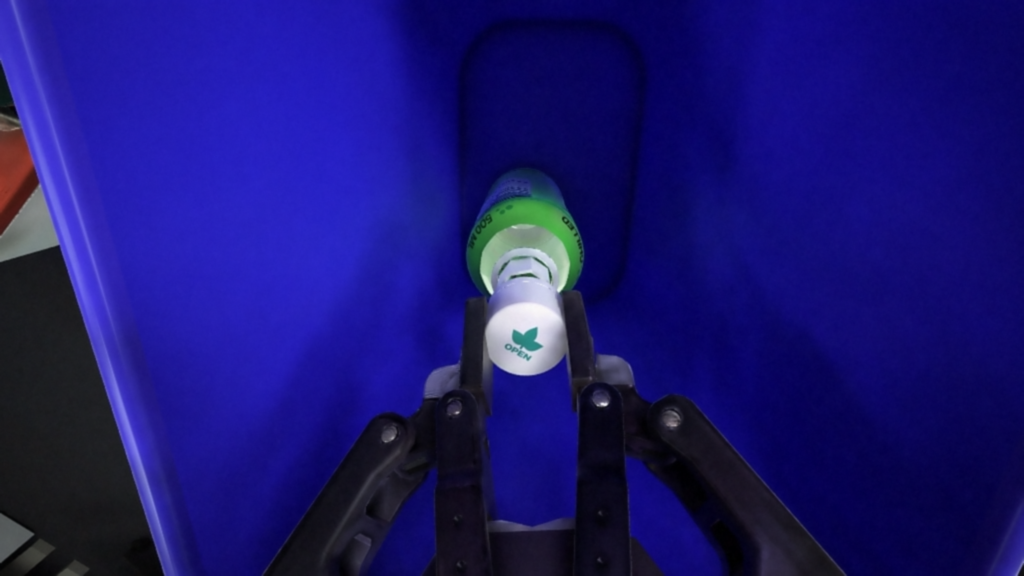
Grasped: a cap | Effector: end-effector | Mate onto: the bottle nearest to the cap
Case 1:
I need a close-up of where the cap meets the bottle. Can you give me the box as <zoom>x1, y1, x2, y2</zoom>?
<zoom>460, 240, 590, 370</zoom>
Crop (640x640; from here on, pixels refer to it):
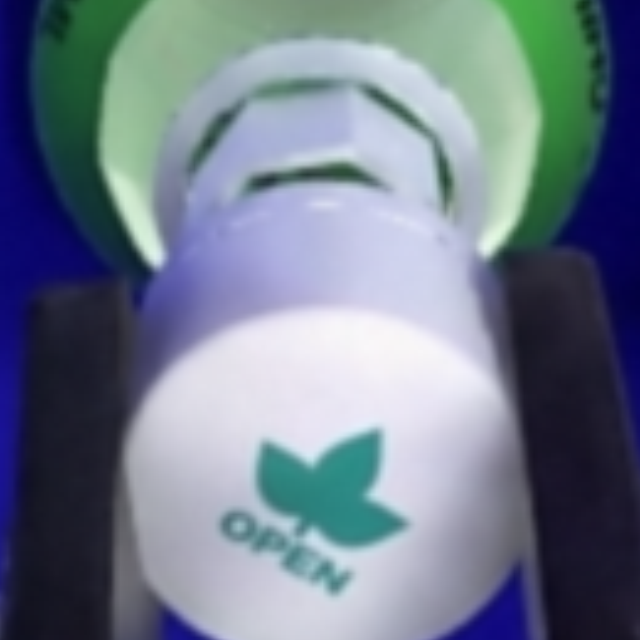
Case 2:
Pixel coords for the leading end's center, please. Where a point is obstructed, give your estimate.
x=324, y=353
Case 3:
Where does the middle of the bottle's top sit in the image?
x=319, y=275
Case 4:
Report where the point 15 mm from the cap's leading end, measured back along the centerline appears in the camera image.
x=324, y=454
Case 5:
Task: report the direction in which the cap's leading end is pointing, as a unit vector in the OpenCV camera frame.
[0.03, -0.43, 0.90]
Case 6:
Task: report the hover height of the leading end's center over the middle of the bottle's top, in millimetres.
20.2
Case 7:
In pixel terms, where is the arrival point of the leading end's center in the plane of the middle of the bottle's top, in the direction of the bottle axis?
x=323, y=255
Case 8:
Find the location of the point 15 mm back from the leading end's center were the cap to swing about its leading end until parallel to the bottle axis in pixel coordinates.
x=324, y=442
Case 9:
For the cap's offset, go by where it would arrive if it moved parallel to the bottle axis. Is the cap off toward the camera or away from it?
toward
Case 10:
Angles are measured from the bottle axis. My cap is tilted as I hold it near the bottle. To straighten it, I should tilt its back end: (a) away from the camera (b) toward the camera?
b
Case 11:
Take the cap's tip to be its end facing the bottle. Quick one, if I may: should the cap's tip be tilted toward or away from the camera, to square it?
Away
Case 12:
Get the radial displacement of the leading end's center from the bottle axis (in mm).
1.9
